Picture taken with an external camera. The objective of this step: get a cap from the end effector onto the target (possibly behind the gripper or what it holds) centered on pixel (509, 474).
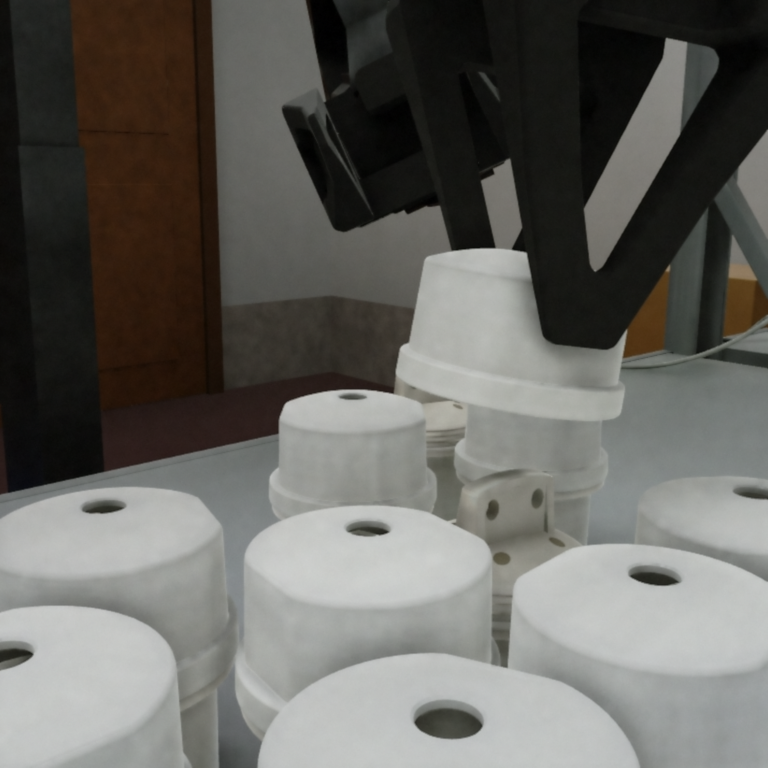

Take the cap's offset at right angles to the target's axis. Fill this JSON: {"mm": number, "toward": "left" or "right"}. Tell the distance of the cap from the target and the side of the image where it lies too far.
{"mm": 1, "toward": "left"}
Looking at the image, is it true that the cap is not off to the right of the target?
Yes
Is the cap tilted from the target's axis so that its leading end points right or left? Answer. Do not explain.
left
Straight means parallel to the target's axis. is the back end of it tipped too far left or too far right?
right
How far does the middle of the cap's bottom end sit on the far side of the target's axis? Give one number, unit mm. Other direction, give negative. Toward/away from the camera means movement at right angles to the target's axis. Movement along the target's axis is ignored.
-3
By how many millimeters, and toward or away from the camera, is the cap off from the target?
3 mm toward the camera.
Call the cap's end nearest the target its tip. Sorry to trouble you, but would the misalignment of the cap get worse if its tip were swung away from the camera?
No
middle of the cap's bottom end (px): (506, 391)
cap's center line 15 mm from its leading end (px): (518, 326)
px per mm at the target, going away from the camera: 1.4
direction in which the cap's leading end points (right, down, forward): [-0.15, 0.97, 0.18]
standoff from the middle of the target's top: 20 mm
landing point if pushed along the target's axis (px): (503, 477)
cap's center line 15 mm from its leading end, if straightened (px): (509, 325)
